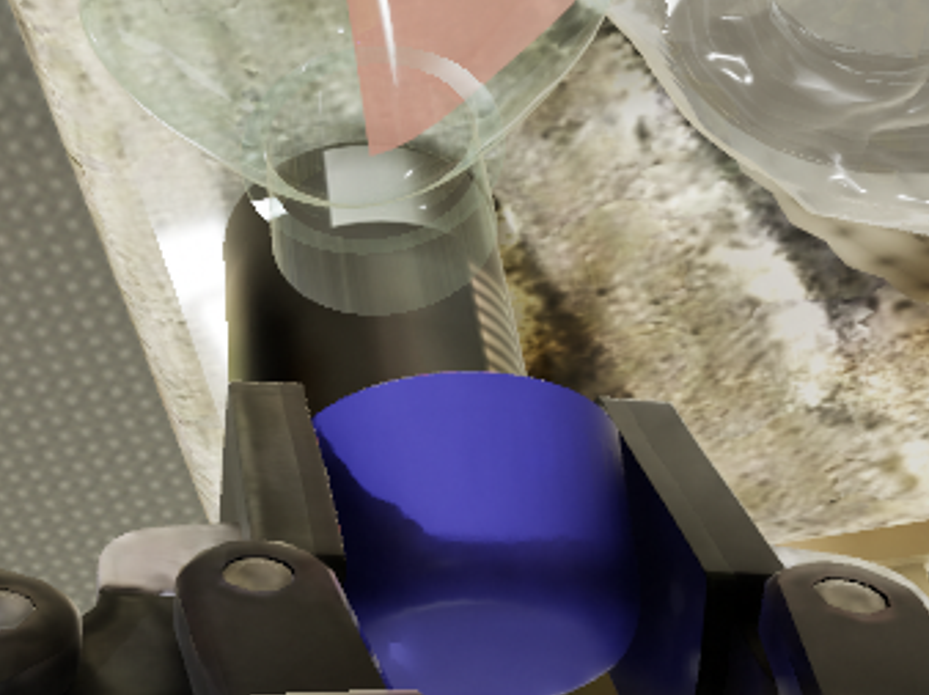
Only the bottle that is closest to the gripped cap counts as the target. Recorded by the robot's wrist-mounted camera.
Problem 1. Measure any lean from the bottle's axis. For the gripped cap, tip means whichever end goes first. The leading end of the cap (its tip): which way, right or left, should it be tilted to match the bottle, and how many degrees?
Left, 4°
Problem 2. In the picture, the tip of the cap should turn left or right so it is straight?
left
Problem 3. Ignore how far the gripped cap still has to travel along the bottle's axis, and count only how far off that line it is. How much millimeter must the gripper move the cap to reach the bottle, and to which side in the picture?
3.4 mm to the left
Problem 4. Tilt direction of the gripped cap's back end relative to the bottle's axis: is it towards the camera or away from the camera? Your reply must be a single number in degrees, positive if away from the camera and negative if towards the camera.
+10
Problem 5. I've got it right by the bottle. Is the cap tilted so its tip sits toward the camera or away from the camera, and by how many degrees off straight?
Tip toward the camera, 10°
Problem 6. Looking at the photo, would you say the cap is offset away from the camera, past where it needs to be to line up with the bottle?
No
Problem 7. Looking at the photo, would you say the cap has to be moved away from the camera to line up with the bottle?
Yes
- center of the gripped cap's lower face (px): (452,457)
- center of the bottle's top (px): (384,236)
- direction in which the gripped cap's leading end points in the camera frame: [0.01, -0.78, 0.63]
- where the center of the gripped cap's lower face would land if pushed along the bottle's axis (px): (408,194)
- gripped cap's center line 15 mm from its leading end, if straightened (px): (474,589)
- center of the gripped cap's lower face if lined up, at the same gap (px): (423,500)
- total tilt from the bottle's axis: 10°
